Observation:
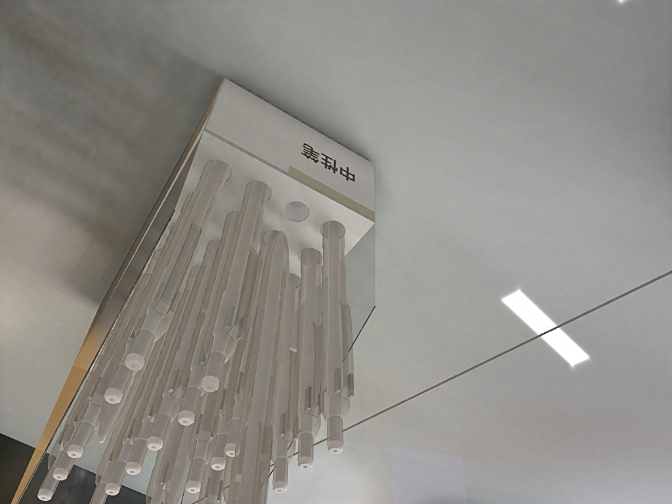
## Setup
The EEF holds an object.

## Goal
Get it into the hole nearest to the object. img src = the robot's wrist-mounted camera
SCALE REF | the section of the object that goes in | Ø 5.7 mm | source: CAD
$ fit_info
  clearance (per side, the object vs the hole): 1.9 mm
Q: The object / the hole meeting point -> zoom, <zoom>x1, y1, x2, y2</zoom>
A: <zoom>190, 160, 340, 310</zoom>
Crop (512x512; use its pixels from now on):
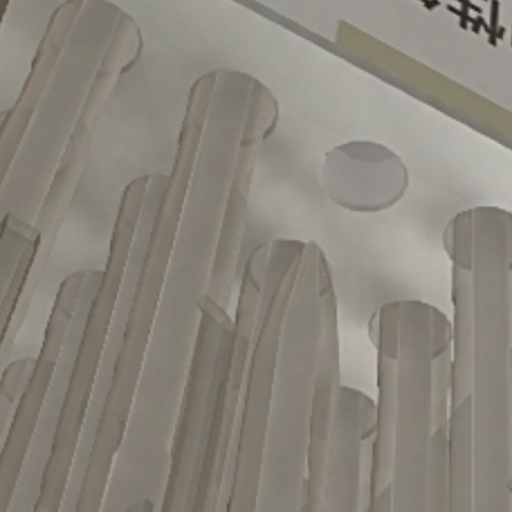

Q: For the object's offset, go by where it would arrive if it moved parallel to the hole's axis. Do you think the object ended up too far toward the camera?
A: Yes

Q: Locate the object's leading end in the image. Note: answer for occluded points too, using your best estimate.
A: (312, 241)

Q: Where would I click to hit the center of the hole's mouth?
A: (362, 176)

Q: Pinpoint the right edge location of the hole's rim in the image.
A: (404, 183)

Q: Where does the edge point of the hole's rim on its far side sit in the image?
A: (357, 208)

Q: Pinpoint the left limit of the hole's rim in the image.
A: (321, 170)

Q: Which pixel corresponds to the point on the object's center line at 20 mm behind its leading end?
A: (295, 367)

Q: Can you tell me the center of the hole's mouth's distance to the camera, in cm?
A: 23.0 cm

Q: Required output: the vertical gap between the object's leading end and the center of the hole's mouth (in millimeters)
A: 16.6

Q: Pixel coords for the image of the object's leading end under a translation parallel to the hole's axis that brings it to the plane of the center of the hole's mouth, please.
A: (327, 148)

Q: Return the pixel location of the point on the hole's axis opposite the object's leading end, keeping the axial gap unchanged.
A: (349, 270)
